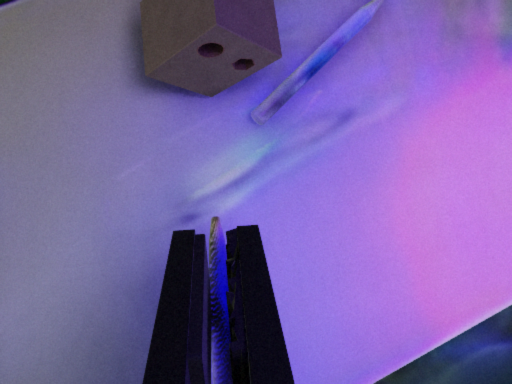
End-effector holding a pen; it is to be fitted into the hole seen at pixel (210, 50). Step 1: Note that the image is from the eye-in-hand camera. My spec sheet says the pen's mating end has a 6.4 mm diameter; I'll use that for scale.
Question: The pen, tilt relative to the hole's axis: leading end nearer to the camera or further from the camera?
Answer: Further

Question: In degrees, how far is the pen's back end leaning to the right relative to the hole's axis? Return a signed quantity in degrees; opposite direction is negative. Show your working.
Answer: Leading end at (215, 217)
50 mm back along its center line: (225, 360)
If it were straight, that would be at (230, 362)
The difference has a component of 4.1 px to the left
At about 3.15 px/mm, that's 4.1 / 3.15 = 1.3 mm
Its back end leans asin(1.3 / 50) = 1° that way, so its leading end points to the right
Answer: -1

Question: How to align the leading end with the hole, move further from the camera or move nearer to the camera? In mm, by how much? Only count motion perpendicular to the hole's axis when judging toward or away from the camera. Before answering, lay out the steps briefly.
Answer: Leading end at (215, 217), hole at (210, 50)
Gap along the axis ≈ 64.5 mm
Pushed straight in, it lands at (198, 58)
Its miss has a component of 6.8 px further from the camera
Scale that way ≈ 1.38 px/mm
Offset = 6.8 / 1.38 = 4.9 mm
Answer: 4.9 mm nearer
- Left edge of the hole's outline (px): (197, 51)
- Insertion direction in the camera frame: [-0.12, -0.97, 0.21]
